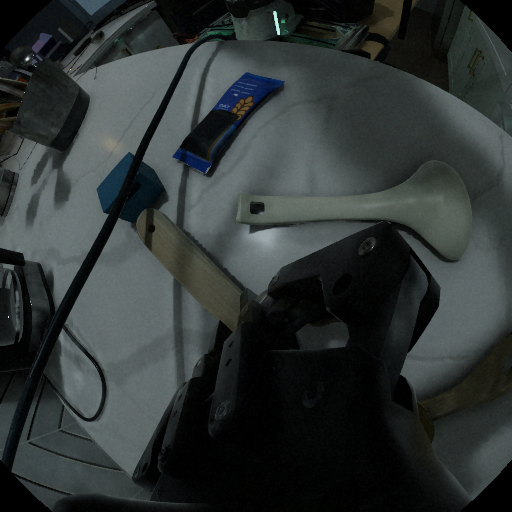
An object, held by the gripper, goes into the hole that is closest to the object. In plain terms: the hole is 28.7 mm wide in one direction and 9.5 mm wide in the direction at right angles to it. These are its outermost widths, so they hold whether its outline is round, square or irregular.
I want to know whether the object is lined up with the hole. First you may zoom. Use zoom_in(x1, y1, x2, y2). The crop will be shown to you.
zoom_in(70, 130, 250, 310)
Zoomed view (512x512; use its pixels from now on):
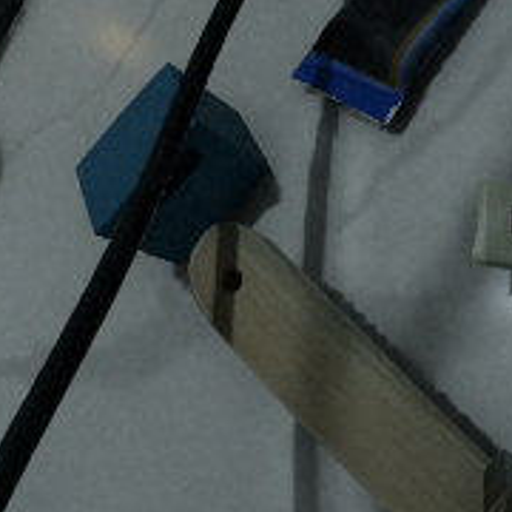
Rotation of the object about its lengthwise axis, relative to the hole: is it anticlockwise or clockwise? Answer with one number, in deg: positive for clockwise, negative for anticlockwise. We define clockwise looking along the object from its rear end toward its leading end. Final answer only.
0
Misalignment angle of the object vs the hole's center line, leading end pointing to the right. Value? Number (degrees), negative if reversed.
-11
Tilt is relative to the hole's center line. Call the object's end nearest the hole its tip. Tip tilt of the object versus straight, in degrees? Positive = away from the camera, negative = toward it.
+4°
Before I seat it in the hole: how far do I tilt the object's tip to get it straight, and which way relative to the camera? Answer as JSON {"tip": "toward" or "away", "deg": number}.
{"tip": "toward", "deg": 4}
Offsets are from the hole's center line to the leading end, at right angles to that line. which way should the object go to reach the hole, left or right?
left
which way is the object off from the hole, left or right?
right
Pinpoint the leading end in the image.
[206, 242]
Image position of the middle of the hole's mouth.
[167, 183]
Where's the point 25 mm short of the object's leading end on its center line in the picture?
[250, 293]
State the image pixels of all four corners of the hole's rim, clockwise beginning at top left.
[187, 145], [206, 157], [150, 218], [129, 209]
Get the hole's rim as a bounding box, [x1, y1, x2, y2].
[129, 145, 206, 218]
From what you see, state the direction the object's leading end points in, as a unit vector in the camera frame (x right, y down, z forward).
[-0.73, -0.64, 0.24]
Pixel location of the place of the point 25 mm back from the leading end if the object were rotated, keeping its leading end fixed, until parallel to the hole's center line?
[238, 306]
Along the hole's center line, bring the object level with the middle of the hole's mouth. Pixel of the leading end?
[176, 176]
